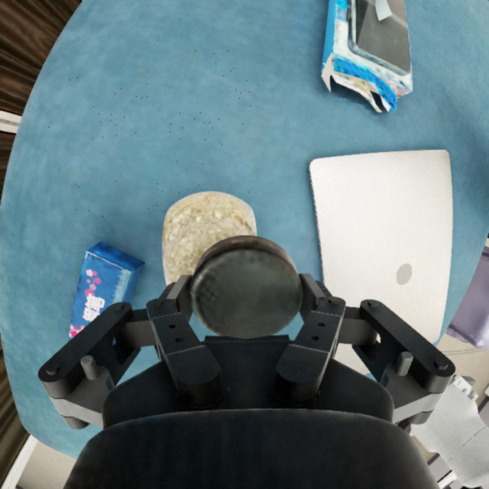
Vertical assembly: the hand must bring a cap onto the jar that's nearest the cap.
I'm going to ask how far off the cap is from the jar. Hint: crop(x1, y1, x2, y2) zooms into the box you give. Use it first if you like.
crop(80, 170, 350, 440)
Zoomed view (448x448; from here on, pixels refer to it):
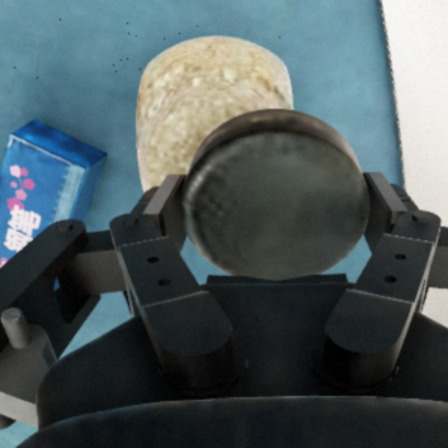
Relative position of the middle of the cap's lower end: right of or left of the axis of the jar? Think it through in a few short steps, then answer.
Leading end at (274, 189), jar at (214, 168)
Gap along the axis ≈ 9.8 mm
Pushed straight on, it lands at (272, 179)
Its miss has a component of 56.1 px right
Scale that way ≈ 2.53 px/mm
Offset = 56.1 / 2.53 = 22.2 mm
Final answer: right
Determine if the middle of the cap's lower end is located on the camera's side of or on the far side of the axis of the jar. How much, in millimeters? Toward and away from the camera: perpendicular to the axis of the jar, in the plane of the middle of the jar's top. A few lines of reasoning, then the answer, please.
Leading end at (274, 189), jar at (214, 168)
Gap along the axis ≈ 9.8 mm
Pushed straight on, it lands at (272, 179)
Its miss has a component of 18.0 px away from the camera
Scale that way ≈ 2.36 px/mm
Offset = 18.0 / 2.36 = 7.6 mm
Final answer: 7.6 mm to the far side
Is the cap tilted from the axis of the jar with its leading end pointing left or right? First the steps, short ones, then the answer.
Leading end at (274, 189)
10 mm back along its center line: (275, 203)
If it were straight, that would be at (278, 199)
The difference has a component of 3.3 px left
At about 2.8 px/mm, that's 3.3 / 2.8 = 1.2 mm
Its tail end leans asin(1.2 / 10) = 7° that way, so its leading end points right
Final answer: right
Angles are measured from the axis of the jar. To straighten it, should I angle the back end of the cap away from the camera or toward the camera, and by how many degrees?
Toward the camera, 9 degrees
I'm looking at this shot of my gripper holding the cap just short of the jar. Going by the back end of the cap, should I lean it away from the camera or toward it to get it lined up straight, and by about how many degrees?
Toward the camera, 9°
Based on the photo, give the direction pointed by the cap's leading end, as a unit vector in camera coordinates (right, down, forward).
[0.00, -0.40, 0.92]
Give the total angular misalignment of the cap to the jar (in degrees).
12
